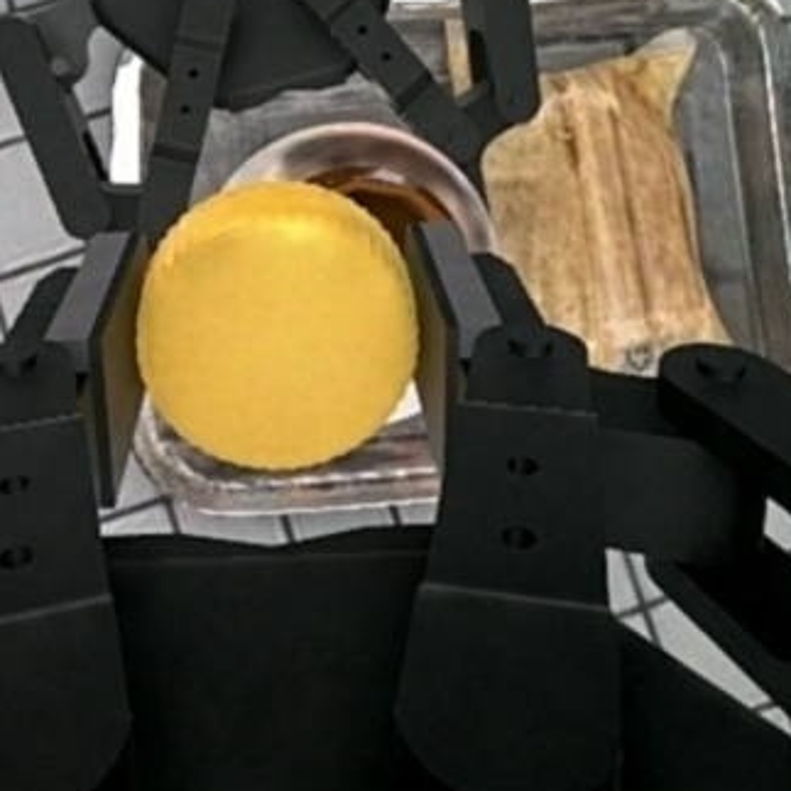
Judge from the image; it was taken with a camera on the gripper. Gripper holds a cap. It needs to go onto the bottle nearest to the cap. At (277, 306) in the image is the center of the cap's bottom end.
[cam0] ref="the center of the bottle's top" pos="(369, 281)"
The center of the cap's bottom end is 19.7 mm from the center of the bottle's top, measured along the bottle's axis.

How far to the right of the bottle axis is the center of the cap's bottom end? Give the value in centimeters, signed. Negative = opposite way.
-1.55
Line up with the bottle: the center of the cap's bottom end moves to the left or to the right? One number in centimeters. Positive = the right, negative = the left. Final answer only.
1.55
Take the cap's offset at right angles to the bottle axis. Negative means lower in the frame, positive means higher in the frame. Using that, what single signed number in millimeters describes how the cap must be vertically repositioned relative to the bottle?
+2.9 mm
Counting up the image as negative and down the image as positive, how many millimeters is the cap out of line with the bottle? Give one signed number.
+2.9 mm
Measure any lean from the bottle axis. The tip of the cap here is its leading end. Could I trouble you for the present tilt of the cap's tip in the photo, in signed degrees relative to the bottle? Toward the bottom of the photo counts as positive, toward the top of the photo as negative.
-22°
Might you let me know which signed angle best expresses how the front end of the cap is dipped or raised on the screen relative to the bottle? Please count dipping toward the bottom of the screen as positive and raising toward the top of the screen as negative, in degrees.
-22°
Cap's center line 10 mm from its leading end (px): (278, 338)
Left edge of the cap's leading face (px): (142, 306)
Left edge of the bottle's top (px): (266, 281)
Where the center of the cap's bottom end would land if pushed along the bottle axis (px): (276, 298)
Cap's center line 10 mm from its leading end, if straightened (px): (278, 311)
